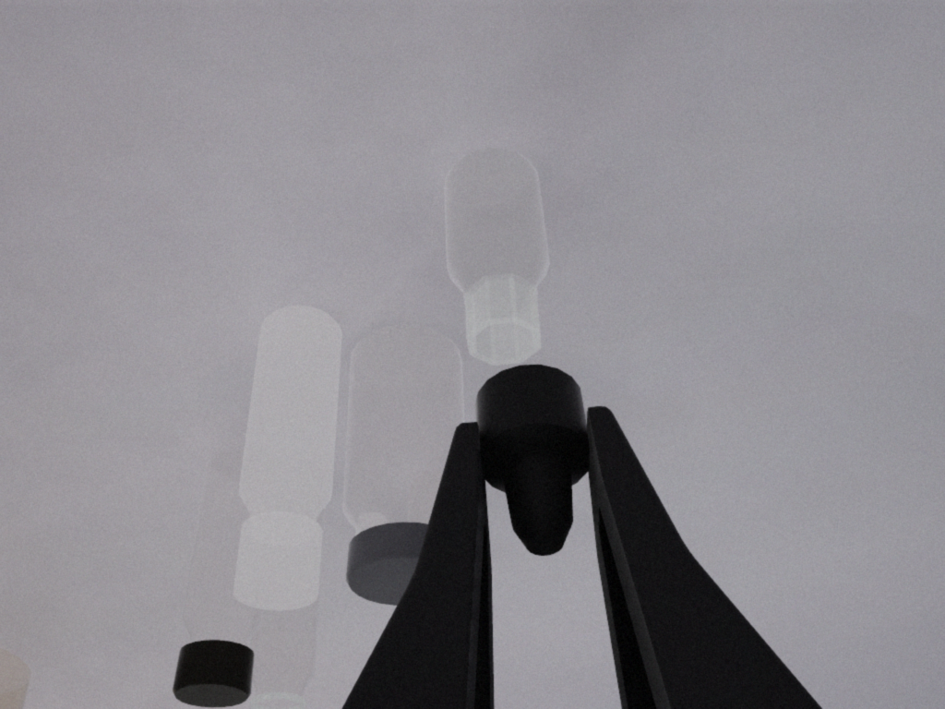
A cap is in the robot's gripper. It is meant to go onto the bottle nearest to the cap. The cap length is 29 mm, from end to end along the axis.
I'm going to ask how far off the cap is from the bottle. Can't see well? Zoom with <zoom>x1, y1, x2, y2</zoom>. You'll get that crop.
<zoom>320, 240, 690, 610</zoom>
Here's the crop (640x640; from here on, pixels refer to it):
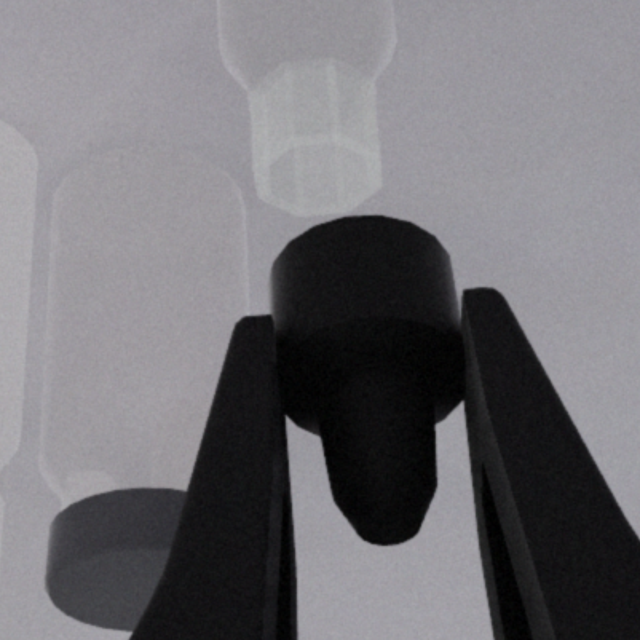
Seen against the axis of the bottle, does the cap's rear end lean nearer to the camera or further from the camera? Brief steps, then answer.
Leading end at [360, 280]
20 mm back along its center line: [376, 442]
If it were straight, that would be at [378, 459]
The difference has a component of 15.5 px nearer to the camera
At about 5.42 px/mm, that's 15.5 / 5.42 = 2.9 mm
Its rear end leans asin(2.9 / 20) = 8° that way, so its leading end points further from the camera
=> nearer
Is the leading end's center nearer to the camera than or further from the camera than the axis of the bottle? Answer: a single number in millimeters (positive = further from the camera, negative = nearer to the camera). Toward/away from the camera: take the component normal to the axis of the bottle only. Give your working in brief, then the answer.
Leading end at [360, 280], bottle at [317, 177]
Gap along the axis ≈ 13.2 mm
Pushed straight on, it lands at [350, 176]
Its miss has a component of 2.3 px further from the camera
Scale that way ≈ 6.03 px/mm
Offset = 2.3 / 6.03 = 0.4 mm
=> 0.4
